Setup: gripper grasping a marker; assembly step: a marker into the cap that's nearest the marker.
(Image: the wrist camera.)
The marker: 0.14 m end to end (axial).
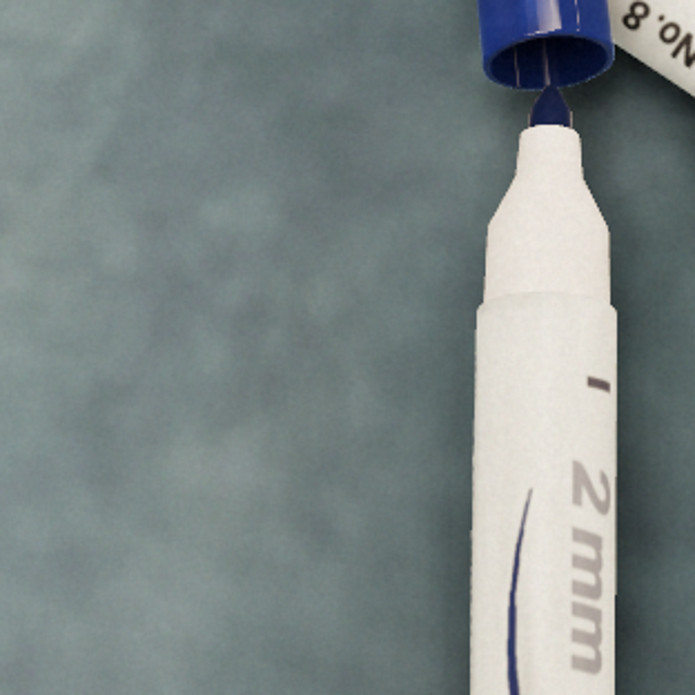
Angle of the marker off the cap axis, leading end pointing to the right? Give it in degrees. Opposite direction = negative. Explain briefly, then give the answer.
Leading end at [550, 88]
50 mm back along its center line: [543, 538]
If it were straight, that would be at [602, 536]
The difference has a component of 58.7 px to the left
At about 9.82 px/mm, that's 58.7 / 9.82 = 6.0 mm
Its tail end leans asin(6.0 / 50) = 7° that way, so its leading end points to the right
Answer: 7

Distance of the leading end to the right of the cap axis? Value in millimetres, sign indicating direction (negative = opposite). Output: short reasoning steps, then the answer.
Leading end at [550, 88], cap at [548, 62]
Gap along the axis ≈ 3.0 mm
Pushed straight in, it lands at [548, 63]
Its miss has a component of 0.8 px to the left
Scale that way ≈ 9.09 px/mm
Offset = 0.8 / 9.09 = 0.1 mm
Answer: -0.1

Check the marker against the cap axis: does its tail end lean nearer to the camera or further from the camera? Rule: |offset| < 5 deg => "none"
none
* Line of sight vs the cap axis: 64 deg
